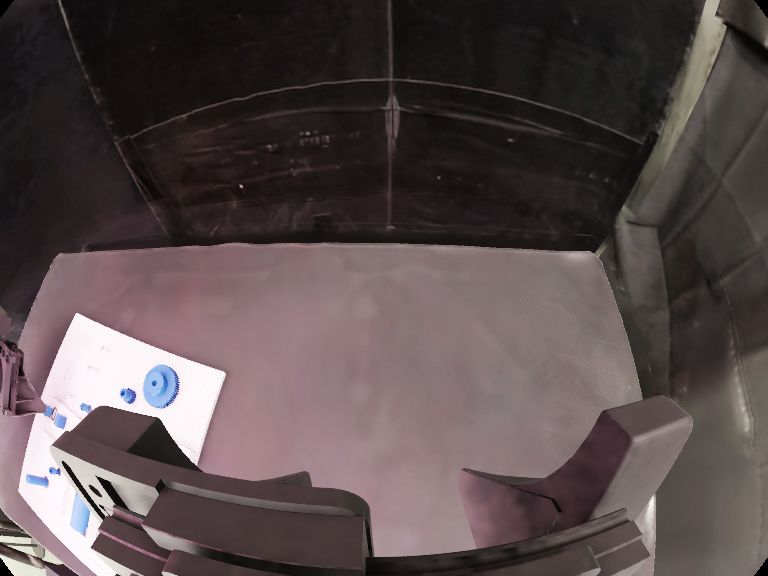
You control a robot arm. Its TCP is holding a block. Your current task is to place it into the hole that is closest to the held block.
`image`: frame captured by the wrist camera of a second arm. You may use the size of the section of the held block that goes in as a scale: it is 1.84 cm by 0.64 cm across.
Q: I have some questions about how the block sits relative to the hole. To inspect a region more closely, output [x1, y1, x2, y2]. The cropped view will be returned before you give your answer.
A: [0, 370, 100, 470]
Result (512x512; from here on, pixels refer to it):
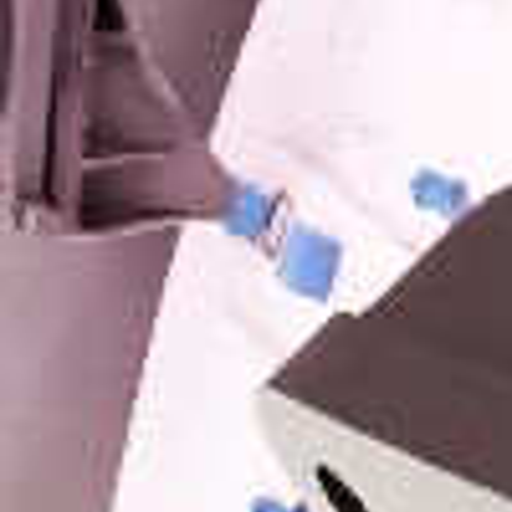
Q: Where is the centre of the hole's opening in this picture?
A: (276, 224)
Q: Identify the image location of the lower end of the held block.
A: (262, 220)
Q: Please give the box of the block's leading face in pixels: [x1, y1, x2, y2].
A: [248, 193, 276, 247]
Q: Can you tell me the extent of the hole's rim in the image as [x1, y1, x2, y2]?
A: [264, 194, 289, 254]
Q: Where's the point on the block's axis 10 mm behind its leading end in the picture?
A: (242, 208)
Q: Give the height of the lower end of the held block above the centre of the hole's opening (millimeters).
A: 3.3 mm
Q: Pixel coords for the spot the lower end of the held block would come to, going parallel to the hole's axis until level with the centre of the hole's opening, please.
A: (269, 223)
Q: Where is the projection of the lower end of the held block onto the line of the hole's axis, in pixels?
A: (269, 221)
